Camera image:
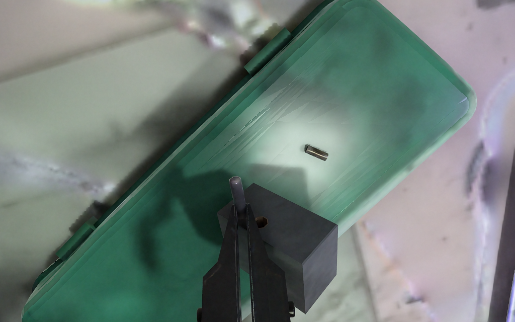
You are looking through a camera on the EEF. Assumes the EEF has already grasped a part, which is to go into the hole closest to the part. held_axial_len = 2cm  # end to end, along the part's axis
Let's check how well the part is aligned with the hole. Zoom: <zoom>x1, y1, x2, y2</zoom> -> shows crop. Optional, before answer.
<zoom>190, 140, 290, 240</zoom>
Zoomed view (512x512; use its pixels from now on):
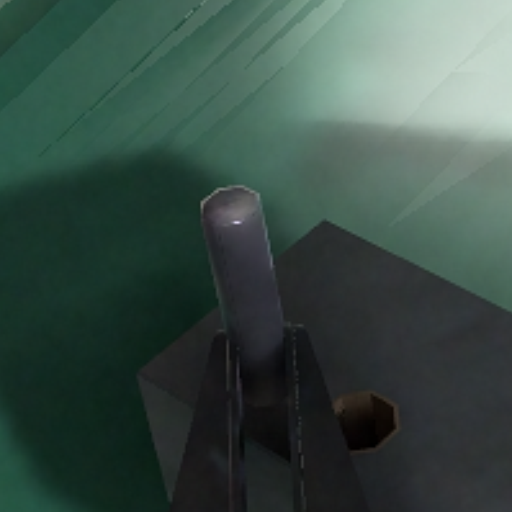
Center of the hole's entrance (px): (357, 422)
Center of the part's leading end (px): (267, 387)
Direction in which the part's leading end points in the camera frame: [0.12, 0.79, 0.60]
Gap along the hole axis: 4 mm
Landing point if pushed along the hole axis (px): (274, 423)
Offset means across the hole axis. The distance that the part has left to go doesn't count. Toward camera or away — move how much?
2 mm toward the camera.
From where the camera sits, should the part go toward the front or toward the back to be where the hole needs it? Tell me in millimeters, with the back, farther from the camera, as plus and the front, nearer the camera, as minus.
-2 mm
